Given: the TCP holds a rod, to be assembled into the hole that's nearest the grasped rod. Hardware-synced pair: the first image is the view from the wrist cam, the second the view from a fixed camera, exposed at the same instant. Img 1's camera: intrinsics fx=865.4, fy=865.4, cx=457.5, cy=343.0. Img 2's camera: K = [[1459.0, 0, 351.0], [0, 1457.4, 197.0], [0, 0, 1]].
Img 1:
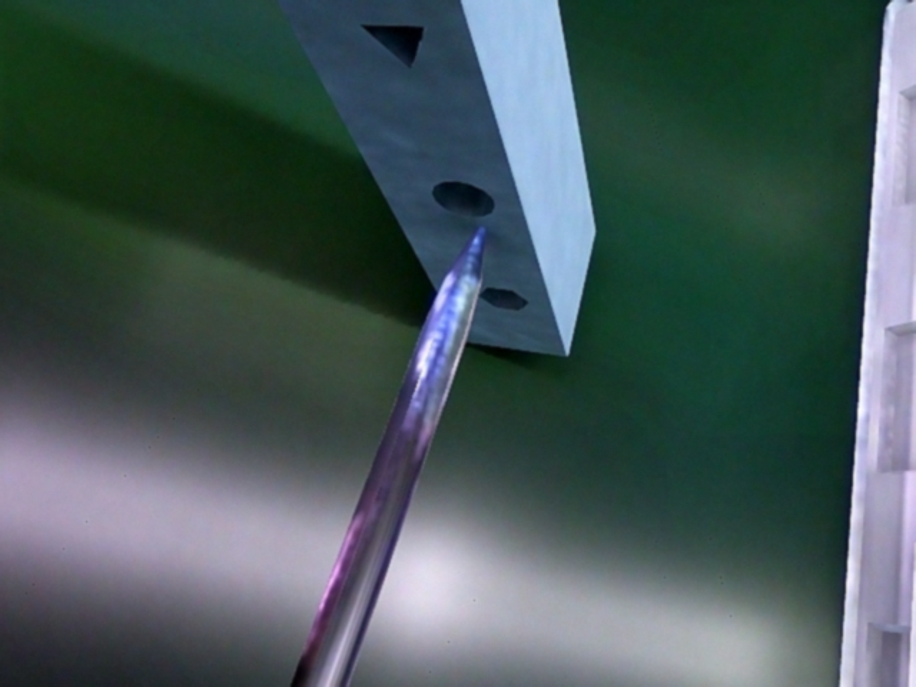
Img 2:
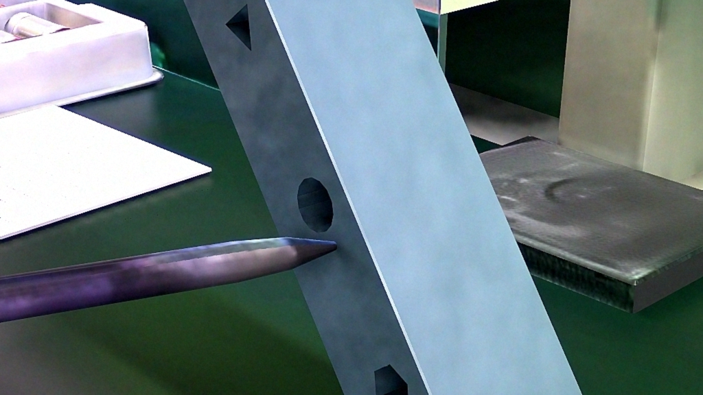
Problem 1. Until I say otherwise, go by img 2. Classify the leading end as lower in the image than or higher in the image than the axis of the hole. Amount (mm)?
lower, 9.6 mm

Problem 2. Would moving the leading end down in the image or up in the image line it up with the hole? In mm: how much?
up, 9.6 mm
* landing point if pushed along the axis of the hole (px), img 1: (481, 227)
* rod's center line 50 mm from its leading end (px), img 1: (401, 453)
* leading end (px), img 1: (481, 229)
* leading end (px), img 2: (334, 246)
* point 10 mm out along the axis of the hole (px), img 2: (277, 216)
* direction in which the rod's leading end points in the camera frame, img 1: [0.29, -0.84, 0.45]
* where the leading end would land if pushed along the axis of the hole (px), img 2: (336, 245)
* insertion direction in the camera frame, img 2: [0.77, -0.23, 0.60]

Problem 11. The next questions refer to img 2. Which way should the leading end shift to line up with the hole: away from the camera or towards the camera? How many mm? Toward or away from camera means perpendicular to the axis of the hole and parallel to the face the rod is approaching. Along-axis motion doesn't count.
away, 3.1 mm

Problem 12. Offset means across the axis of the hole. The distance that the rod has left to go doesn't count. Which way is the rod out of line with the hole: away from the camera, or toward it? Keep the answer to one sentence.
It is out of line toward the camera.
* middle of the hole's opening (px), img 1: (463, 199)
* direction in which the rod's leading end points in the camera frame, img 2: [0.82, -0.11, 0.56]
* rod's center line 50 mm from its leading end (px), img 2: (121, 280)

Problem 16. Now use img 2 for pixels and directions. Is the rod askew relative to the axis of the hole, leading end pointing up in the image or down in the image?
down

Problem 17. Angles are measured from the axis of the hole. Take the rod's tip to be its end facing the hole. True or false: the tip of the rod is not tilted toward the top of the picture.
True
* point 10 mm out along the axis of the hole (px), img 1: (450, 244)
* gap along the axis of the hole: 0.5 mm

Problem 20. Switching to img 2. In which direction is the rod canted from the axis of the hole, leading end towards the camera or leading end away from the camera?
towards

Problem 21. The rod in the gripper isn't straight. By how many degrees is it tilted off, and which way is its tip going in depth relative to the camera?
2°, tip toward the camera
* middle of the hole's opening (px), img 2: (315, 205)
